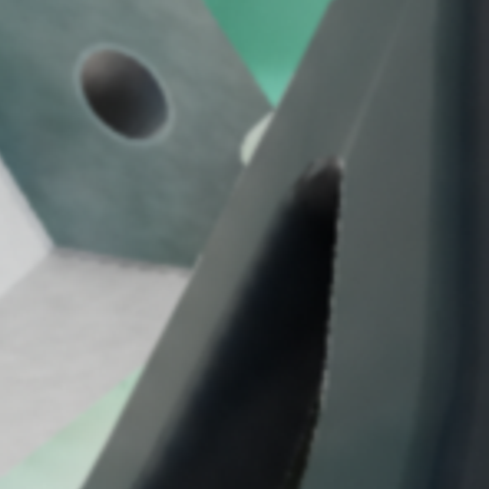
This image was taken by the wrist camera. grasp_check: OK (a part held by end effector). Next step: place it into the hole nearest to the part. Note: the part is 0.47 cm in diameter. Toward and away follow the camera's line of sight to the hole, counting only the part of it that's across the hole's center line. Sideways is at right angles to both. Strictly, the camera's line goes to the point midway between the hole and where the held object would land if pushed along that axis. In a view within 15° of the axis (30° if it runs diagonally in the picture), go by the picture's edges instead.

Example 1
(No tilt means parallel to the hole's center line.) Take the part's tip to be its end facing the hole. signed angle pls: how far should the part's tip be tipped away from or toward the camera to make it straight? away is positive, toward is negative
-9°
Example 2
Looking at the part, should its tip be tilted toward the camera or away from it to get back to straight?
toward
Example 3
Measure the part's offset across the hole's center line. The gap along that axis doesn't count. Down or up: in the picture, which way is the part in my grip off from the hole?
down
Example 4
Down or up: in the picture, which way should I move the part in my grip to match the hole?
up
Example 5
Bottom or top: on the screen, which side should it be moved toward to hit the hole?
top
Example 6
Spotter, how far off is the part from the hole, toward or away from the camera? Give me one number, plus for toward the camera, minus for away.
+4.9 mm
